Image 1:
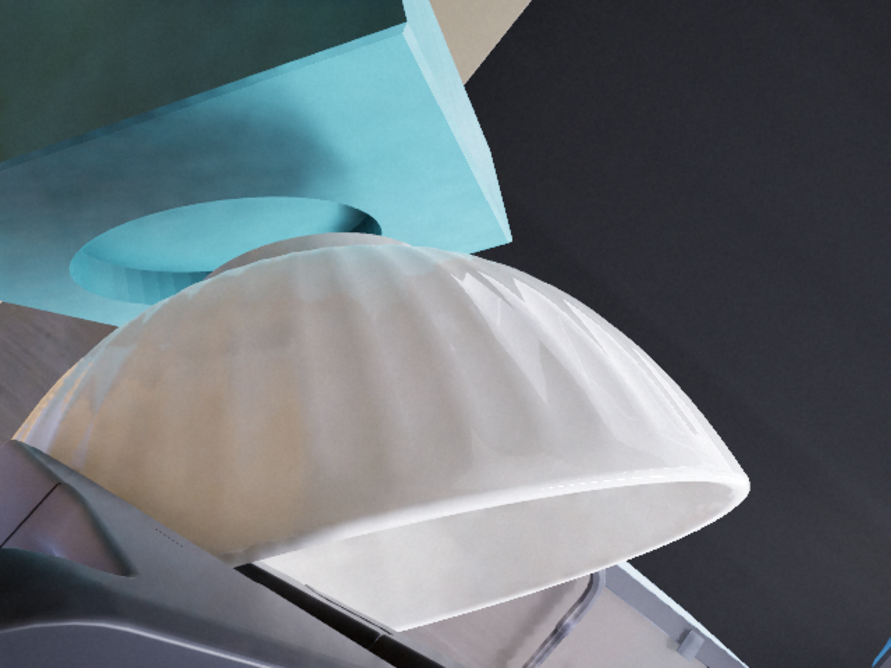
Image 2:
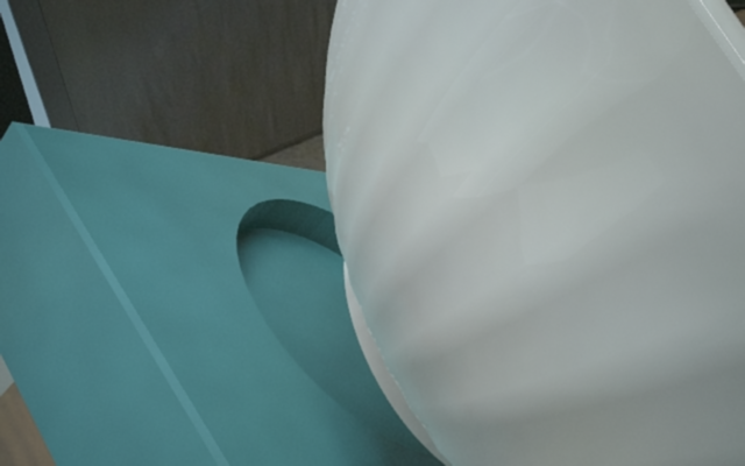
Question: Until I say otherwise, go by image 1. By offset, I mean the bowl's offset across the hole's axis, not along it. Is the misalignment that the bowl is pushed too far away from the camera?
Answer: No
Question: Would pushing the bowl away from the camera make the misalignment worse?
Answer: No
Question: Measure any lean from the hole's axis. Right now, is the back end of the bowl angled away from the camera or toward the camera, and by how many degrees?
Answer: Toward the camera, 15 degrees
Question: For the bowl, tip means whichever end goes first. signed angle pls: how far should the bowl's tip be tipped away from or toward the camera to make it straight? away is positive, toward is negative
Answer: -15°
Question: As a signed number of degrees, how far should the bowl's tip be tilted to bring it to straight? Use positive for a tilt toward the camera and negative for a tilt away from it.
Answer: +15°
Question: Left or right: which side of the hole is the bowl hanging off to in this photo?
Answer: right
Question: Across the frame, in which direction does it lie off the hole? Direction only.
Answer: right
